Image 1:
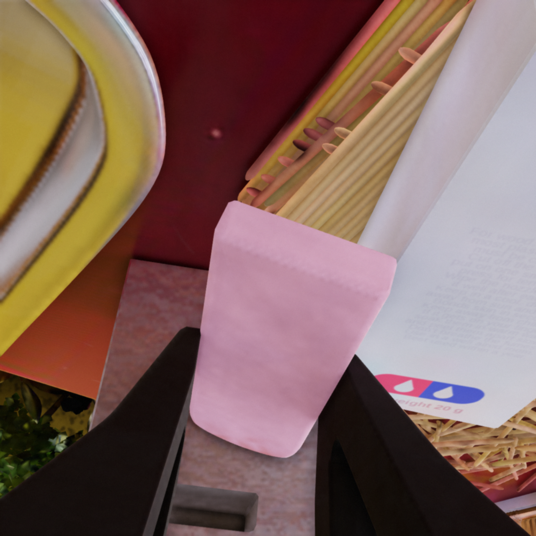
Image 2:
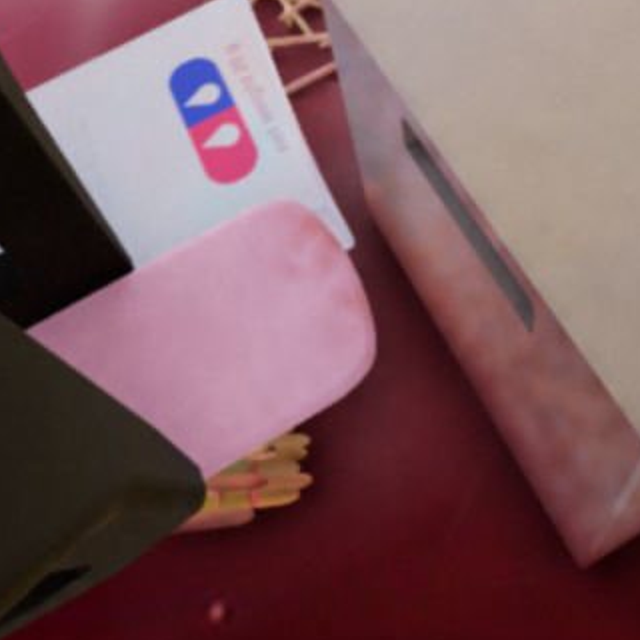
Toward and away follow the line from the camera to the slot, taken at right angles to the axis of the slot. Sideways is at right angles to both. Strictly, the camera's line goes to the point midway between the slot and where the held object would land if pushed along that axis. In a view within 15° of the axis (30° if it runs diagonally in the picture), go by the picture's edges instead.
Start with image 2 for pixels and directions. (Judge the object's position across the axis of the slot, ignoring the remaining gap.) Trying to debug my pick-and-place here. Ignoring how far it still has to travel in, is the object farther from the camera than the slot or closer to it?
Farther

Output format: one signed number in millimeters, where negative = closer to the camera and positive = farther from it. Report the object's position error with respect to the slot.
14.5

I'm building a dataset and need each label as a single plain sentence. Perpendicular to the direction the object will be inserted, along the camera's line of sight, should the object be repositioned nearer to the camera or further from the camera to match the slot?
It should be repositioned nearer to the camera.
